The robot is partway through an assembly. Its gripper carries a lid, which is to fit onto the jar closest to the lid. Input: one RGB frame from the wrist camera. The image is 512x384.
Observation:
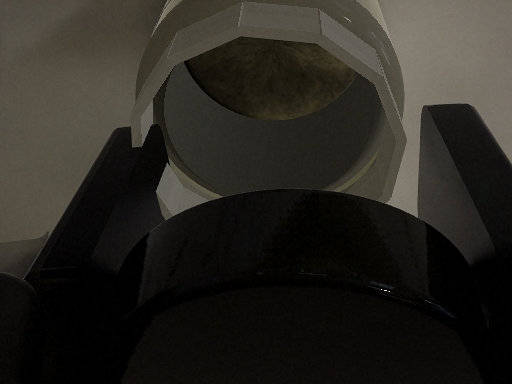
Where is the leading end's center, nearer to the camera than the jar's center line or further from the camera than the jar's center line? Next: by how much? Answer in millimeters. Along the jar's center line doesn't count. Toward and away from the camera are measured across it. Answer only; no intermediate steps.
further, 11.1 mm

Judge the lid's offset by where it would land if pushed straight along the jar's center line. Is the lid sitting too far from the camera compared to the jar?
Yes

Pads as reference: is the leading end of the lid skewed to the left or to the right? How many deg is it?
0°

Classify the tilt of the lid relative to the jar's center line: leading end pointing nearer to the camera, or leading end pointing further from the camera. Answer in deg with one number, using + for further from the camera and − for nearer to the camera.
-6

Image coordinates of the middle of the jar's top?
(265, 158)

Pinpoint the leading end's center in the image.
(293, 317)

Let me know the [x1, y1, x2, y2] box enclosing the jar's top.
[130, 26, 404, 257]

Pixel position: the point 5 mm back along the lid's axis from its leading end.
(293, 352)

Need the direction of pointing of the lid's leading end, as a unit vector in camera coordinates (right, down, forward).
[0.05, -0.68, 0.73]

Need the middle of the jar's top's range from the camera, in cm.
8.3 cm

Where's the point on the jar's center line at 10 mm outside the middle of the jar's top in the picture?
(263, 201)

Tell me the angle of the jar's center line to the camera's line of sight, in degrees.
33°

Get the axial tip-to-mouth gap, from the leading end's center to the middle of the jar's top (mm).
19.2 mm

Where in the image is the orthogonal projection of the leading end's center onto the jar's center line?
(260, 250)

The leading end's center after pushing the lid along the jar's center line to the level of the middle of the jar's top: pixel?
(292, 220)
